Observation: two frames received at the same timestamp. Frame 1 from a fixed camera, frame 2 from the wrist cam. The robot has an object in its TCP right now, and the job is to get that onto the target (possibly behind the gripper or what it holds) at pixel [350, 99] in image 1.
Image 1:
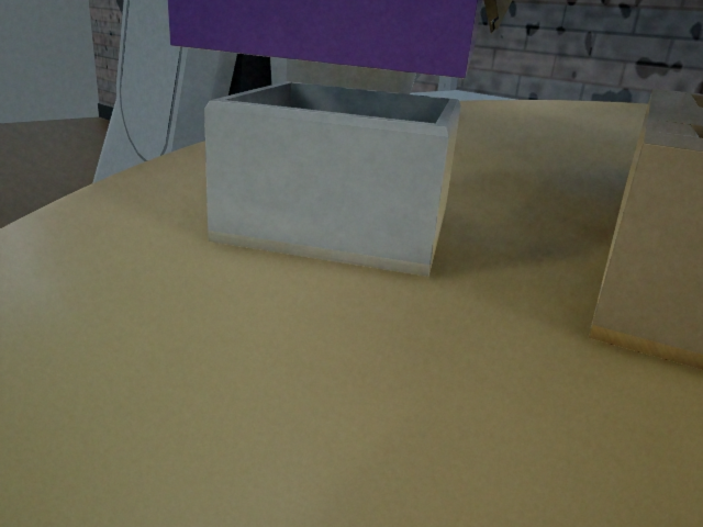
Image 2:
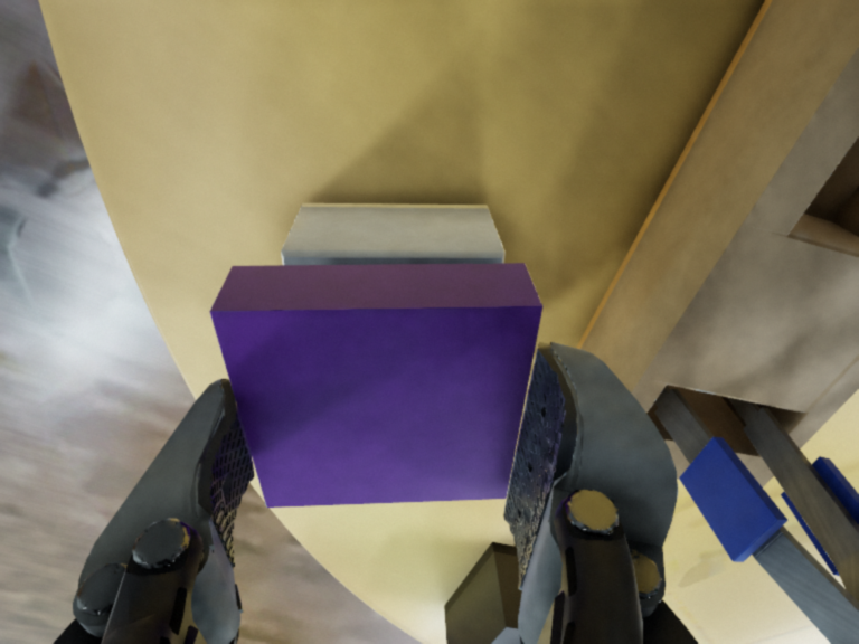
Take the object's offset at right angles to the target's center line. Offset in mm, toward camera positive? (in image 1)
-1.4 mm
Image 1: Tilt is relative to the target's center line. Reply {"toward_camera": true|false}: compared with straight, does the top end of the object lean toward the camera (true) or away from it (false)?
{"toward_camera": true}
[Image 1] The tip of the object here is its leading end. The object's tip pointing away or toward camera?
away
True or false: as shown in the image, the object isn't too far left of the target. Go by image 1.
False
